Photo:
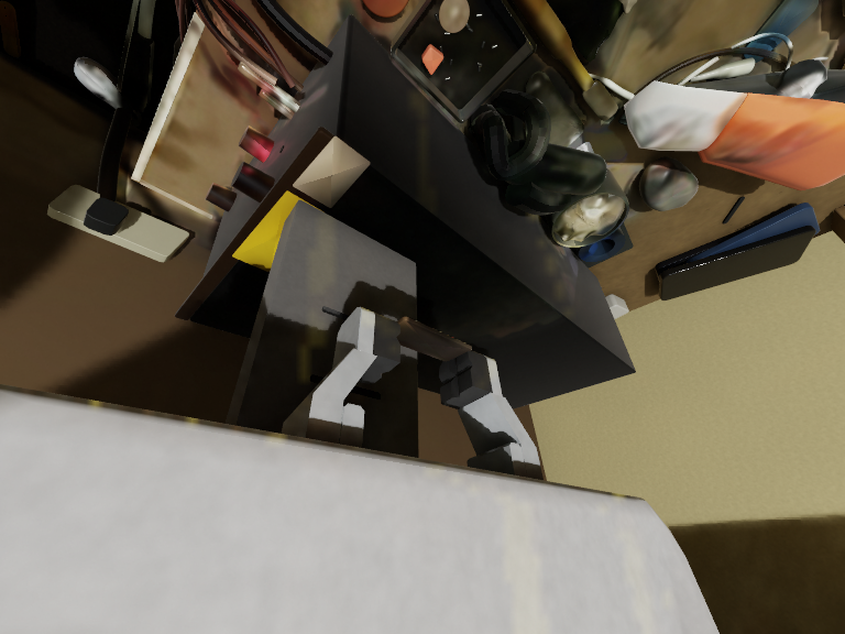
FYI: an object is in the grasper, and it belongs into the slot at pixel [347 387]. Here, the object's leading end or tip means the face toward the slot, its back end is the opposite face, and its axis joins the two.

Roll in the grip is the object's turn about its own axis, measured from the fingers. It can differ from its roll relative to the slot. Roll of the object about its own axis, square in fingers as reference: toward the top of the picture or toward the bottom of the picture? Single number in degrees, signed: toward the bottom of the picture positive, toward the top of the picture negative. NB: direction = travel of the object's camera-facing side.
-1
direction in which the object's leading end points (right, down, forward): [-0.60, 0.39, 0.69]

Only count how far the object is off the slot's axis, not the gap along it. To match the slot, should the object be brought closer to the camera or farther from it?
Closer
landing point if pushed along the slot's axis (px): x=369, y=376

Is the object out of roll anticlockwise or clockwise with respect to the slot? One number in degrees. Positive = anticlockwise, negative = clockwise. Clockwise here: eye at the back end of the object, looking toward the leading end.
-2

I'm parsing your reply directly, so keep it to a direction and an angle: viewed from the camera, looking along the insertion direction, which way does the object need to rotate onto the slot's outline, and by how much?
counterclockwise 2°

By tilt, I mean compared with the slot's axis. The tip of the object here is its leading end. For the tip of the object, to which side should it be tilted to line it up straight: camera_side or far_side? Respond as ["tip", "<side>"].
["tip", "camera_side"]

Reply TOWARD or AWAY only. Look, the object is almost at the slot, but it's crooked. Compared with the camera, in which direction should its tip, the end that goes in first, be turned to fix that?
TOWARD
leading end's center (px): x=413, y=348
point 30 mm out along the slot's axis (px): x=390, y=360
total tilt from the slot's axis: 5°
